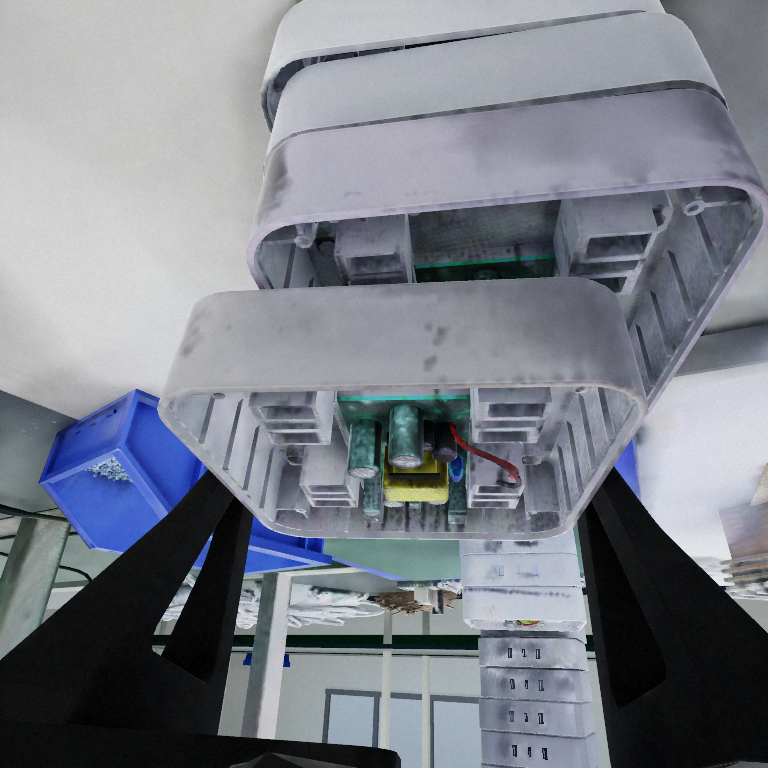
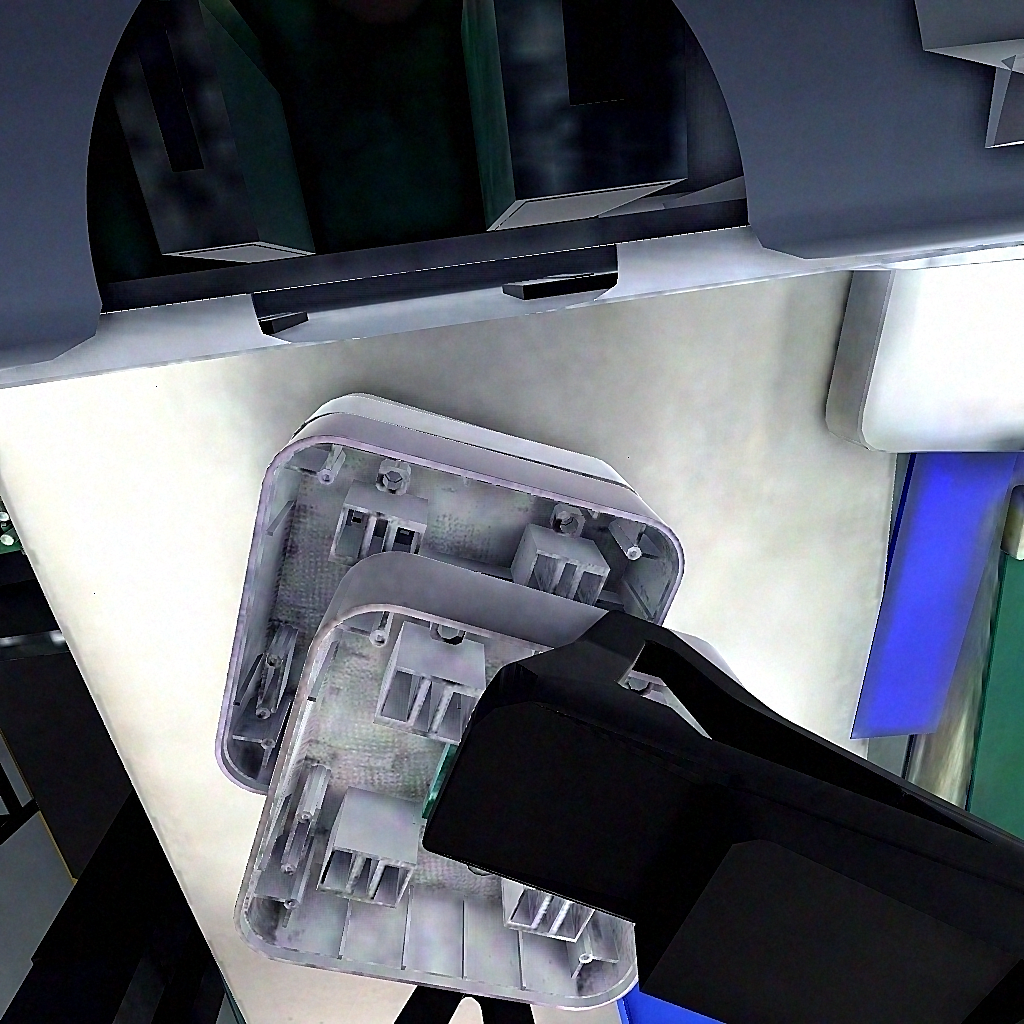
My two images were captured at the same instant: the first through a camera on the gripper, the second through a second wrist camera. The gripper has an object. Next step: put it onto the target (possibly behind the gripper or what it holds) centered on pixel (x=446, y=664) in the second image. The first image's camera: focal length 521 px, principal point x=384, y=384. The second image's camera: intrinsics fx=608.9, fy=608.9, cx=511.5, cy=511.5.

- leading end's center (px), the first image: x=406, y=401
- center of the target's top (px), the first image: x=486, y=353
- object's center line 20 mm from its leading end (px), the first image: x=405, y=470
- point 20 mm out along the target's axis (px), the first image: x=492, y=429
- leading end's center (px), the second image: x=492, y=756
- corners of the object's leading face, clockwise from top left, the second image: x=353, y=534, x=744, y=649, x=595, y=922, x=258, y=856
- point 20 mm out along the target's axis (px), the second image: x=447, y=722
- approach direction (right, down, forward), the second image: [-0.11, -0.35, 0.93]
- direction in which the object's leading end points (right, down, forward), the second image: [-0.07, -0.34, 0.94]
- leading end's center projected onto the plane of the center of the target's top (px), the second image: x=491, y=747
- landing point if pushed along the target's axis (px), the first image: x=406, y=391
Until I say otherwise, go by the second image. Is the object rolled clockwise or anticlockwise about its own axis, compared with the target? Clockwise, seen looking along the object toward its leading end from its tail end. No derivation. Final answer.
clockwise
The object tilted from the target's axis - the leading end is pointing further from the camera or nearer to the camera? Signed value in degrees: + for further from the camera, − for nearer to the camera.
1
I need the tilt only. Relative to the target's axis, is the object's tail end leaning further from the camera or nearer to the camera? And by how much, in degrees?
nearer, 1 degree
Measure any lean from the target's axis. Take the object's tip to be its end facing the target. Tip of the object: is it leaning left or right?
Right.
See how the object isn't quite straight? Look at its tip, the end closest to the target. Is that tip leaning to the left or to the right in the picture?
Right
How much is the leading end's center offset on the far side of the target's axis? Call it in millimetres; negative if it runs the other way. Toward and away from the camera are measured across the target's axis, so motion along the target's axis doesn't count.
26
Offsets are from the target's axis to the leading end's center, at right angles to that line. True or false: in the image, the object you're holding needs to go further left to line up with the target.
True
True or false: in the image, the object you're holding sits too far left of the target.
False
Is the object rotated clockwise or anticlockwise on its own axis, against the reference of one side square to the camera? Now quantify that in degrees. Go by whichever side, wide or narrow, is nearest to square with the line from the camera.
clockwise, 21 degrees
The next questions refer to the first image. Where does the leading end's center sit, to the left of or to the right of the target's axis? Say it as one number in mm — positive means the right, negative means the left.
-21
